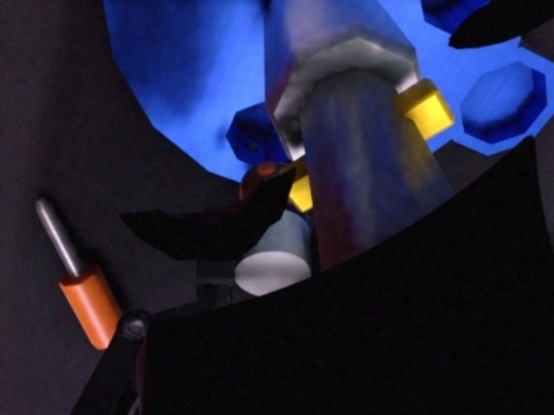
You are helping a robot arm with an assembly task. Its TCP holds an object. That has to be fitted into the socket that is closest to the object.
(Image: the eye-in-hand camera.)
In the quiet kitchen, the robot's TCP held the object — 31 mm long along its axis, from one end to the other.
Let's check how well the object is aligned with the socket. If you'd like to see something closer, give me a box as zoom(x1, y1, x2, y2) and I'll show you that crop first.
zoom(130, 40, 380, 290)
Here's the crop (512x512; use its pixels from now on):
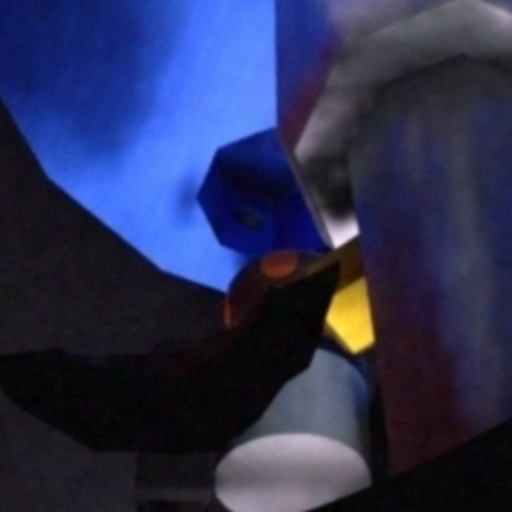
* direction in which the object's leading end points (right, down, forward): [0.00, -0.72, 0.69]
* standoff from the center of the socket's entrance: 6 mm
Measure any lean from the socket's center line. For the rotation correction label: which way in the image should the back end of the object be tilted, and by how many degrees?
Right, 2°
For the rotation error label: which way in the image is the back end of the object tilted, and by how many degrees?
Left, 2°
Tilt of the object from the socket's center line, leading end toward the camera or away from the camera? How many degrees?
toward, 10°
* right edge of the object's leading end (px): (361, 294)
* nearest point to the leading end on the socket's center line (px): (273, 218)
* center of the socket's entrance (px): (273, 198)
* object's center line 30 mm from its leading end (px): (292, 477)
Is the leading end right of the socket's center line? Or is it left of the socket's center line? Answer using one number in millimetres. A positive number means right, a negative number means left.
+2
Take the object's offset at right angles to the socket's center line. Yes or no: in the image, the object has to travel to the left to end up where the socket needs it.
Yes
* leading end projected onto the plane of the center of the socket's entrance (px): (293, 272)
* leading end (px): (293, 294)
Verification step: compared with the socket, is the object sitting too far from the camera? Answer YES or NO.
YES
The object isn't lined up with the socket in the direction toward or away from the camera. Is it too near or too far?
Too far
